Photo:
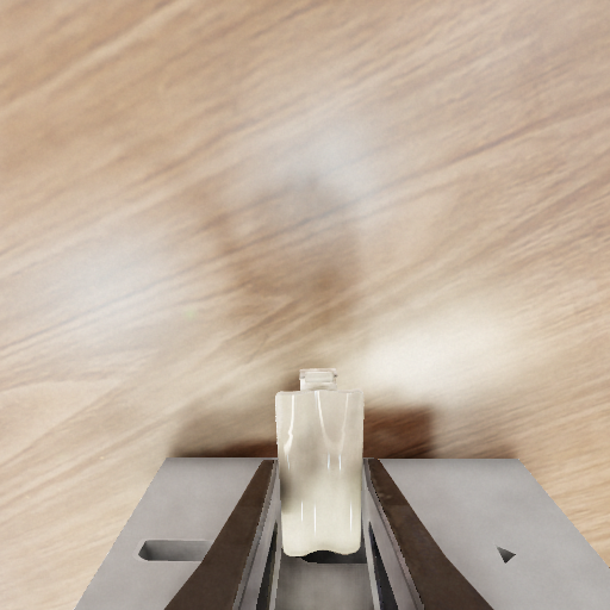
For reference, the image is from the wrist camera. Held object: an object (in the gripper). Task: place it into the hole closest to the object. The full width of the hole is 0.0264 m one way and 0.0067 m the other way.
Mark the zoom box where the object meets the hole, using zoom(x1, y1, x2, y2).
zoom(120, 290, 440, 610)
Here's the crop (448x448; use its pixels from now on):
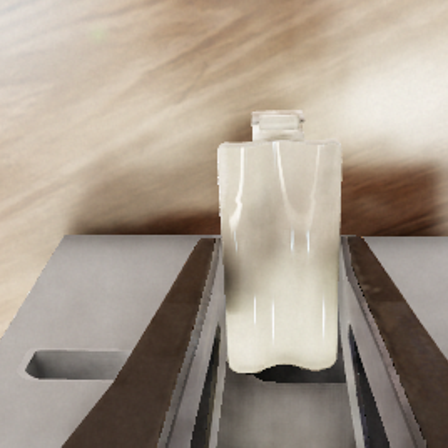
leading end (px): [282, 369]
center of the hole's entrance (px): [308, 367]
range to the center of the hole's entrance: 13.0 cm
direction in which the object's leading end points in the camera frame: [0.02, 0.97, 0.26]
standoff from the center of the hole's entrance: 3 mm
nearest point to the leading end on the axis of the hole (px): [308, 356]
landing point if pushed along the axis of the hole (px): [282, 380]
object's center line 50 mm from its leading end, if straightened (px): [280, 173]
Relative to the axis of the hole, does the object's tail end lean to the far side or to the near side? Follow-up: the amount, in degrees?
far side, 1 degree
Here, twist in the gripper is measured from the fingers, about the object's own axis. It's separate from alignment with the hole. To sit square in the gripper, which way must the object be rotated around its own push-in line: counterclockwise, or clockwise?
It must be rotated clockwise, by 3 degrees.
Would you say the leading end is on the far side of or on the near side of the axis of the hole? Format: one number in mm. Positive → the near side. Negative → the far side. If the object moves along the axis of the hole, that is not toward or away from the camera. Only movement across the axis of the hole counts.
3
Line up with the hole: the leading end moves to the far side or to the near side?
far side
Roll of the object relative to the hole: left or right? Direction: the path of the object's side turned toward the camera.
right
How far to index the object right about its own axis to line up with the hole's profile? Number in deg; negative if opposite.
-4
